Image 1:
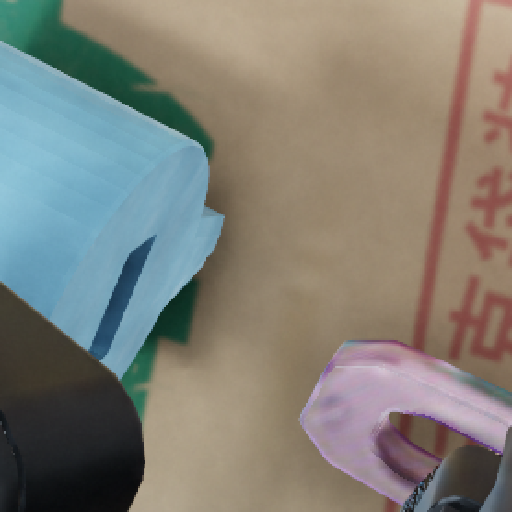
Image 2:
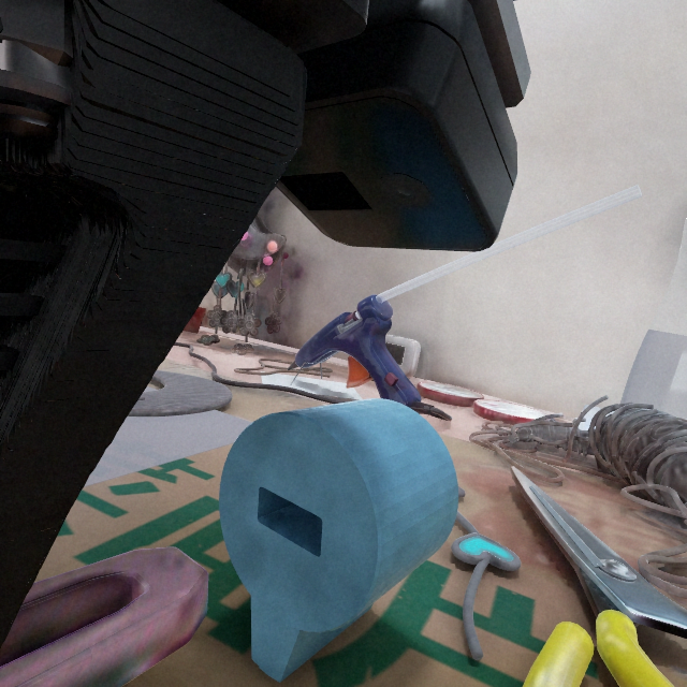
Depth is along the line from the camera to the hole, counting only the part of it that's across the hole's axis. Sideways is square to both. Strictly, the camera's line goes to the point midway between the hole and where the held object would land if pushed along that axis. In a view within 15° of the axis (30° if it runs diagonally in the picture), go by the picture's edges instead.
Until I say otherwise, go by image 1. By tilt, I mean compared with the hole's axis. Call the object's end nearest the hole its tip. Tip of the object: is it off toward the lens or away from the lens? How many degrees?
Toward the lens, 2°

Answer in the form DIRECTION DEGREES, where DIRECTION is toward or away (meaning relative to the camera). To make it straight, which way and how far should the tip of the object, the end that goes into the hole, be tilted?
away 2

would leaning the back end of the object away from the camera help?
no

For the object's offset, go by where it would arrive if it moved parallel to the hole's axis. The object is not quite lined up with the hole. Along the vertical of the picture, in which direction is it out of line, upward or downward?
Upward

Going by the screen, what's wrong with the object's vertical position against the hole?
It's high

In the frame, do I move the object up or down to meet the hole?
down
